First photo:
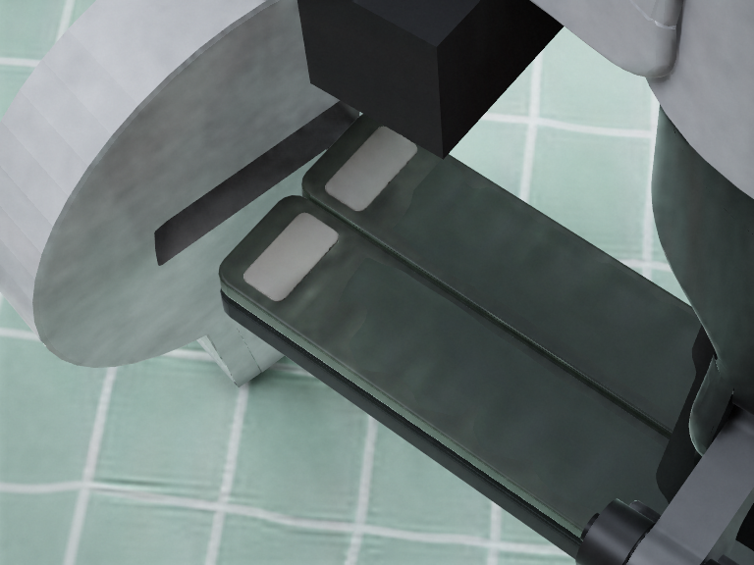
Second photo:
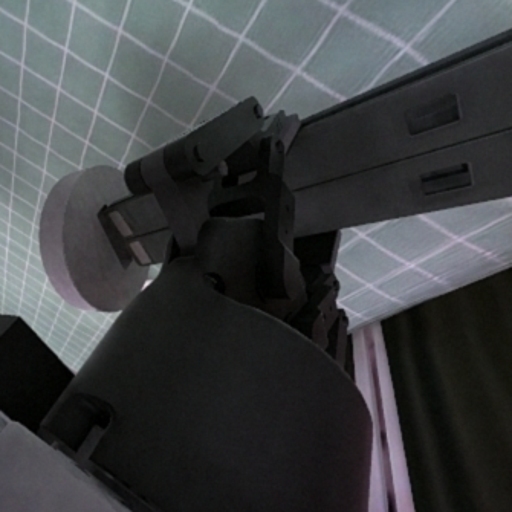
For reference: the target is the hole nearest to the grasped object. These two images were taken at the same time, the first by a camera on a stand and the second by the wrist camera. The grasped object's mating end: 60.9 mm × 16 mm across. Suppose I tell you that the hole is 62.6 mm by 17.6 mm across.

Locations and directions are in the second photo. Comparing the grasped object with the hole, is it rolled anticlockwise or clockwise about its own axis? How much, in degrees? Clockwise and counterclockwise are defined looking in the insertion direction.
1° clockwise

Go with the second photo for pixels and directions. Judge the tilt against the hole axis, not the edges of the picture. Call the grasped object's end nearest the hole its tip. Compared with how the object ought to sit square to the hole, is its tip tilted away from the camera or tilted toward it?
Away from the camera

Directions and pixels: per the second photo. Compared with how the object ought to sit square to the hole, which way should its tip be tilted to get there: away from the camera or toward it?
Toward it

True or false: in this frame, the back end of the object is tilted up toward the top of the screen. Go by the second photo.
True

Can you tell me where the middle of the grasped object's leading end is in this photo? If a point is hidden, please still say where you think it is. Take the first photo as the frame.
(293, 202)

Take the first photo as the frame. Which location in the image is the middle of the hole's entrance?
(259, 176)

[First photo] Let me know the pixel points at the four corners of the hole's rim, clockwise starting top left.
(151, 231), (360, 86), (359, 125), (158, 267)

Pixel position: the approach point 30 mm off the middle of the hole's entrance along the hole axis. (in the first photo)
(340, 261)

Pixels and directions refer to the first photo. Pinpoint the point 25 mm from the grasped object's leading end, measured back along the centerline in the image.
(376, 257)

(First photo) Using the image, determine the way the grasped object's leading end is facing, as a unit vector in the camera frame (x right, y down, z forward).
[-0.79, -0.53, 0.30]

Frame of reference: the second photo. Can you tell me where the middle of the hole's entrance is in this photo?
(115, 238)

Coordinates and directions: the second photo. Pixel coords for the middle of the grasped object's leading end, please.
(124, 236)

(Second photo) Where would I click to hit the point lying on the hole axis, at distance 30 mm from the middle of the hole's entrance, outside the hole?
(144, 236)

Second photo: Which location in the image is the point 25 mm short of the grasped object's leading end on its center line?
(146, 229)

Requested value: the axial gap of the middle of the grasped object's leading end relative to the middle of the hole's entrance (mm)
10.5

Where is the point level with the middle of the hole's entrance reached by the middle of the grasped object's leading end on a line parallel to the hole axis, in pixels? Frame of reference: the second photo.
(115, 237)

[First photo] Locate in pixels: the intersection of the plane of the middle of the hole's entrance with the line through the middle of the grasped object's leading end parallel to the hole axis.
(265, 173)

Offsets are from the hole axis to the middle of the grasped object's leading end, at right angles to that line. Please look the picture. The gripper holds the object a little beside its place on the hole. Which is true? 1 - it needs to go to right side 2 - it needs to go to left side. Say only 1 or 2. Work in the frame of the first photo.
2

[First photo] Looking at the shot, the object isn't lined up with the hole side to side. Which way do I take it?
Left

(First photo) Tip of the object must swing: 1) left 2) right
2

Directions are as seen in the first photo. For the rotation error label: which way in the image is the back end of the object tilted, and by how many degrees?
Right, 12°
